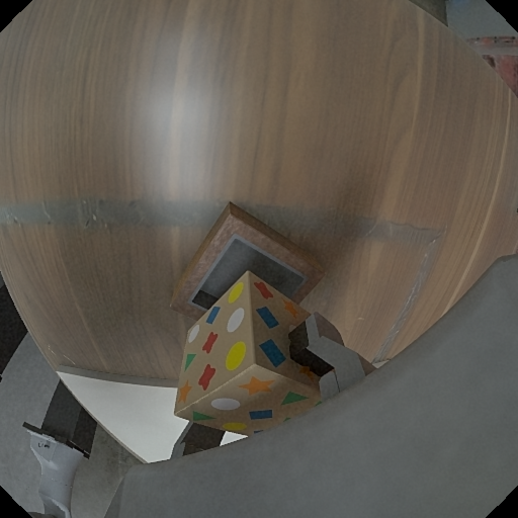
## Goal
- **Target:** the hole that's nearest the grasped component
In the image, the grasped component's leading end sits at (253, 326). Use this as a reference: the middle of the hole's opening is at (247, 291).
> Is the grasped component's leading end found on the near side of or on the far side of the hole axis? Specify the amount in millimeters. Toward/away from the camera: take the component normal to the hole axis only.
1 mm to the far side

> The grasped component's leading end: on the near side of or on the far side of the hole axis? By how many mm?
1 mm to the far side

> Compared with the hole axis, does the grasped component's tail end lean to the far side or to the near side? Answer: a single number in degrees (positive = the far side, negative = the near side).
0

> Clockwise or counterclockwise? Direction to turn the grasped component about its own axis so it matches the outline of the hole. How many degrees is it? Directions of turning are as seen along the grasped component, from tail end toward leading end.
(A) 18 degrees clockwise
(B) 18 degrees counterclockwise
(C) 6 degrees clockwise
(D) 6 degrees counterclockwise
D

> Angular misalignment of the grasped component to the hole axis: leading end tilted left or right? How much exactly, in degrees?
3 degrees right

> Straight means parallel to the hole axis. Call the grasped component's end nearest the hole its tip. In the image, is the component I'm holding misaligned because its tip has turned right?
Yes
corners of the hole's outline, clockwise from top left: (235, 237), (304, 278), (257, 330), (191, 301)
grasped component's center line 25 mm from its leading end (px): (256, 361)
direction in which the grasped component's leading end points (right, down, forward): [-0.07, -0.49, 0.87]
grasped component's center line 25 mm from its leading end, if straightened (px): (259, 361)
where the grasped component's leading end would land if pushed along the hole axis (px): (248, 292)
